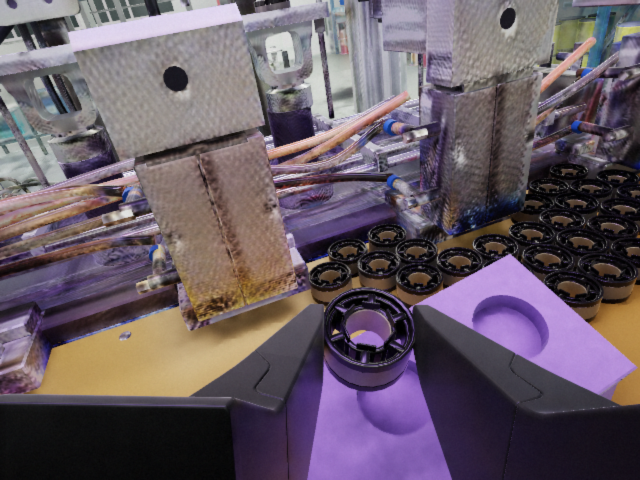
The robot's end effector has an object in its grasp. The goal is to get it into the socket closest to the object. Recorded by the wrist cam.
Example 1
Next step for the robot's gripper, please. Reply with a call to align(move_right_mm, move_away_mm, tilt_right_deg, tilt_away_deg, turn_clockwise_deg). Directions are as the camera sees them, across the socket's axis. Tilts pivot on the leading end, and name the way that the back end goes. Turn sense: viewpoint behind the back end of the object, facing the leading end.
align(10.0, -1.8, -5, -6, 0)
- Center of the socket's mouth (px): [395, 392]
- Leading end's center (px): [365, 349]
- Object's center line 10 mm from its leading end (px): [367, 331]
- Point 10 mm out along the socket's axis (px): [396, 382]
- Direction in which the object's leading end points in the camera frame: [0.01, 0.71, 0.71]
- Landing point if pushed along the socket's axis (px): [366, 385]
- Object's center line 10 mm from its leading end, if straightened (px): [364, 334]
